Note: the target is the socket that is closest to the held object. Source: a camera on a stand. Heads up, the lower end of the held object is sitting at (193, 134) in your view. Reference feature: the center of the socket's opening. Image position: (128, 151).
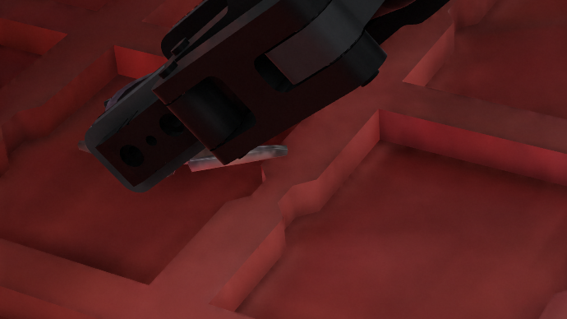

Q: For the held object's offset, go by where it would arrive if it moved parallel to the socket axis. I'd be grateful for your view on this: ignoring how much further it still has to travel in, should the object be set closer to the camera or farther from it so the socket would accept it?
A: closer

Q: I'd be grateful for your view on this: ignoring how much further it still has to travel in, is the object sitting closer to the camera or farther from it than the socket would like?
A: farther

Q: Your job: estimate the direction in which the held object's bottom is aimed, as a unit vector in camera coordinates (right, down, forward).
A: [0.09, 0.85, 0.52]

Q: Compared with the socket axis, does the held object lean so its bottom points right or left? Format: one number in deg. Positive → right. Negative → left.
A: 1

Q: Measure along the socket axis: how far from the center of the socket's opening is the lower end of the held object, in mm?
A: 1.8 mm

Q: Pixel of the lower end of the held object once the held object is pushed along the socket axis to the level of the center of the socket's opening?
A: (194, 139)

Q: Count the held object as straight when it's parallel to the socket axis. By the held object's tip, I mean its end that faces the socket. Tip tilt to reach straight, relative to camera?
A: 4° away from the camera.

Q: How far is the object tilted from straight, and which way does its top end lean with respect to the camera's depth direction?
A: 4 degrees, top end away from the camera

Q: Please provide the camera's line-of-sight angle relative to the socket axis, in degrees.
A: 56
